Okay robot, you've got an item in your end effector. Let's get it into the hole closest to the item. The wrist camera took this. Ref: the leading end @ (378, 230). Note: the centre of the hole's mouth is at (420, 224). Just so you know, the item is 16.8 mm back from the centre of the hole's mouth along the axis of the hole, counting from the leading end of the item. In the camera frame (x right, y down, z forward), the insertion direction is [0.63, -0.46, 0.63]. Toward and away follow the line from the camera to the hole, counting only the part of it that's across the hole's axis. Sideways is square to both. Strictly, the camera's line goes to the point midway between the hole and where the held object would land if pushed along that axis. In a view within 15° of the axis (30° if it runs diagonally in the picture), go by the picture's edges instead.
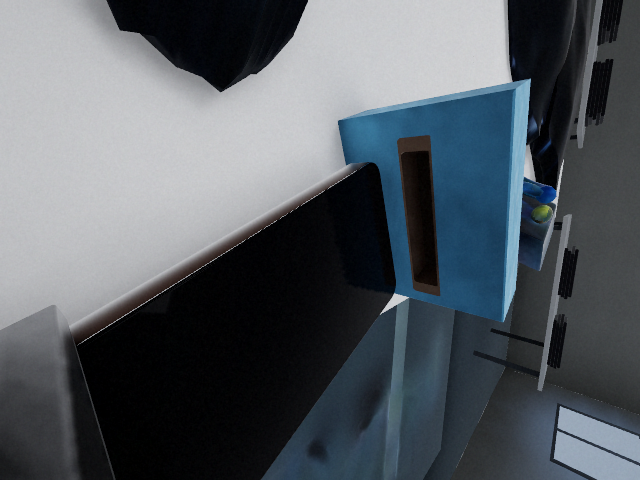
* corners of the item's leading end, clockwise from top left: (357, 165), (379, 164), (397, 285), (378, 281)
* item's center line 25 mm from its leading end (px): (352, 255)
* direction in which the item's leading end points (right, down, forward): [0.59, -0.47, 0.65]
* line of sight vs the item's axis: 40 degrees
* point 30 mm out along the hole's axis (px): (393, 253)
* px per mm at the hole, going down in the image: 2.0
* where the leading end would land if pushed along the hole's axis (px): (394, 216)
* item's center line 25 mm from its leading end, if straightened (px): (350, 254)

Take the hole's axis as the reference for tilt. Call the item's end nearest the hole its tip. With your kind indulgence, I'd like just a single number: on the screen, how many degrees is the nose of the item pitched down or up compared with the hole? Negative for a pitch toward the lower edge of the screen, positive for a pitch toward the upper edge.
+2°

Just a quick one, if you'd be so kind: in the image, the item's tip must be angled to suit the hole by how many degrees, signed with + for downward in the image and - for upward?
+2°

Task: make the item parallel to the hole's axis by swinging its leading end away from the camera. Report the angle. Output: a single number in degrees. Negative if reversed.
-1

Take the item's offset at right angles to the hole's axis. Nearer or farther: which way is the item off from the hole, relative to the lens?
Farther

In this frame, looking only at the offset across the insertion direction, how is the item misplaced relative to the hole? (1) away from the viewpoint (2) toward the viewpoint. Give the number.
1
